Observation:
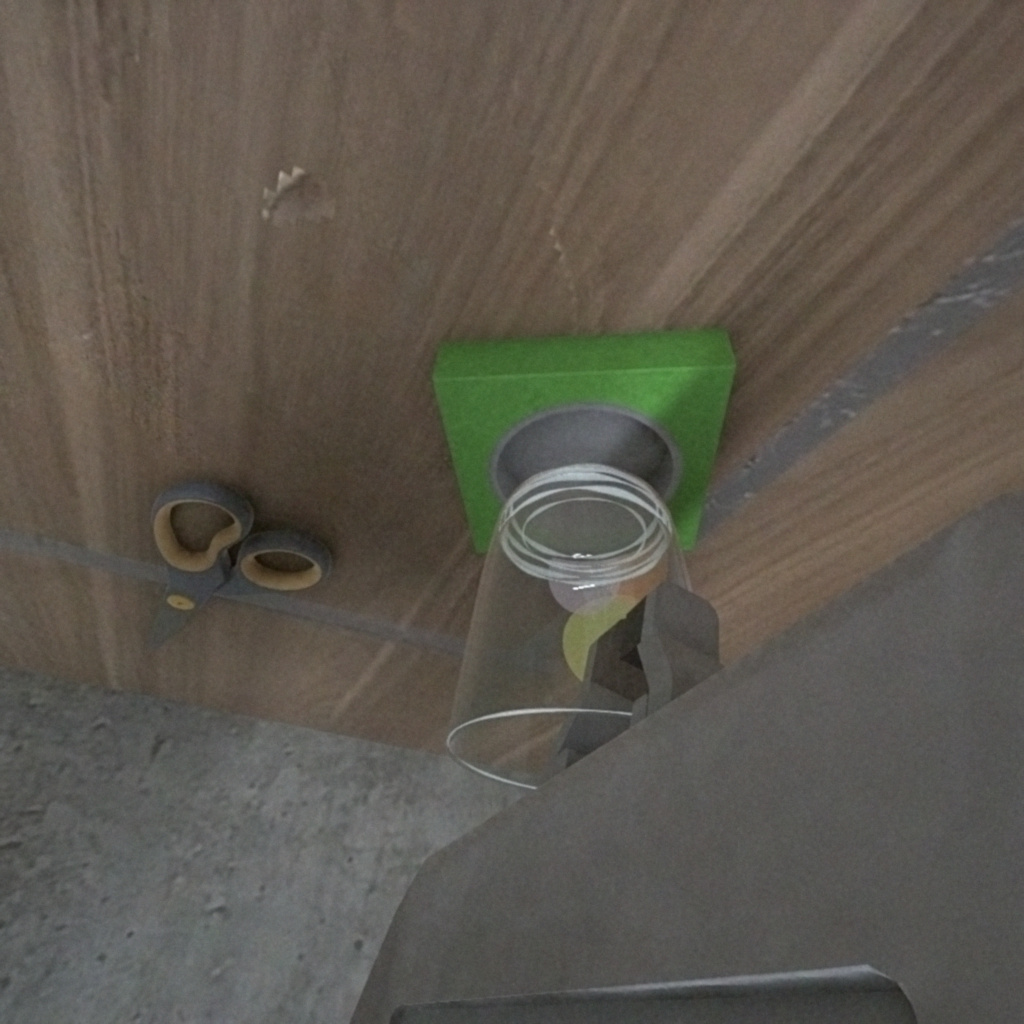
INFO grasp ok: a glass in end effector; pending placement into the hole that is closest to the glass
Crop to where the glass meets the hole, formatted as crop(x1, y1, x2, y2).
crop(290, 230, 830, 770)
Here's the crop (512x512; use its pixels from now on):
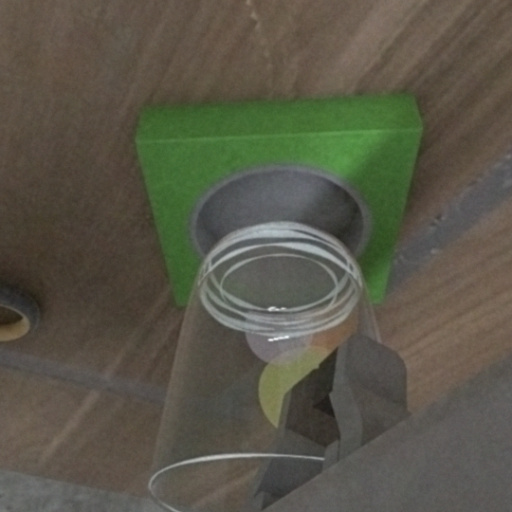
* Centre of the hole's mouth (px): (278, 233)
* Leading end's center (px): (278, 267)
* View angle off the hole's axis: 47°
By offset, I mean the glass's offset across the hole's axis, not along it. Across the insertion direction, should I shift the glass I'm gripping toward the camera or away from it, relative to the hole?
I should shift it toward the camera.
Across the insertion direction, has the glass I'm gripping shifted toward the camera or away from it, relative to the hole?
It has shifted away from the camera.
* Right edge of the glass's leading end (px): (351, 266)
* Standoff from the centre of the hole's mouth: 10.1 mm
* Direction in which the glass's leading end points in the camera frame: [0.08, -0.78, 0.62]
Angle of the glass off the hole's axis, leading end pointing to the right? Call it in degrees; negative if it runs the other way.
+1
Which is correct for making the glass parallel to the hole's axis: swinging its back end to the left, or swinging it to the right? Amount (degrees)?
Right, 1°
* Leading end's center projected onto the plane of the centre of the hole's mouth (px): (278, 248)
